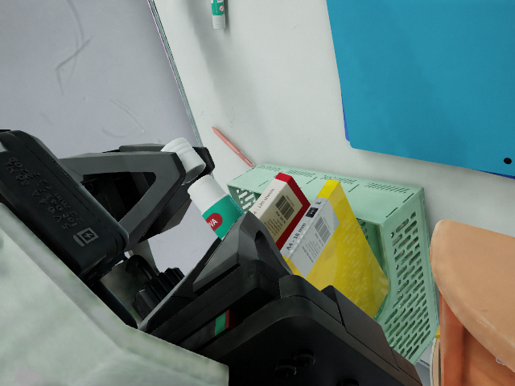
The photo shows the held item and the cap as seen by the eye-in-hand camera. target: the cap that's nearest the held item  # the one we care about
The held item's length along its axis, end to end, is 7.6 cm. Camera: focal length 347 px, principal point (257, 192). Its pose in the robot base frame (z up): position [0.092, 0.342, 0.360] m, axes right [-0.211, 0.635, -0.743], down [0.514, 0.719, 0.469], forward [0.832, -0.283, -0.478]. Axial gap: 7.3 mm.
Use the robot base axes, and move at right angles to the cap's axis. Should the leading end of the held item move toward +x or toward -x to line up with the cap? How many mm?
+x, 4.3 mm
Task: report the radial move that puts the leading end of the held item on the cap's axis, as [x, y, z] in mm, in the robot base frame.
[4.3, -0.7, -2.1]
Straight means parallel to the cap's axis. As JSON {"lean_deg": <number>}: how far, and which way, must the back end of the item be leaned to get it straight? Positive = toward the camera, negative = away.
{"lean_deg": 3.7}
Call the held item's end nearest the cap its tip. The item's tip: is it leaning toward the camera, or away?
toward
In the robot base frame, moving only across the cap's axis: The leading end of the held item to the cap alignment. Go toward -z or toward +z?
-z
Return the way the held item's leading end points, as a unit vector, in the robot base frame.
[-0.21, -0.98, 0.06]
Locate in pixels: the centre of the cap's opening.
(192, 174)
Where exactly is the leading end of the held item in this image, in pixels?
(198, 182)
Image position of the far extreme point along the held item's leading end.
(199, 184)
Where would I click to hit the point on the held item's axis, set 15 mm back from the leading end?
(214, 203)
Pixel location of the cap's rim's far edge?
(194, 177)
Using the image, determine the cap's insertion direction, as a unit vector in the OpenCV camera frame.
[-0.63, -0.77, 0.13]
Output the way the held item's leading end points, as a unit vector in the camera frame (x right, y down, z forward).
[-0.62, -0.78, 0.07]
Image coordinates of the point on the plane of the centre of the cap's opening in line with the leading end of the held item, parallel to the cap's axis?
(190, 172)
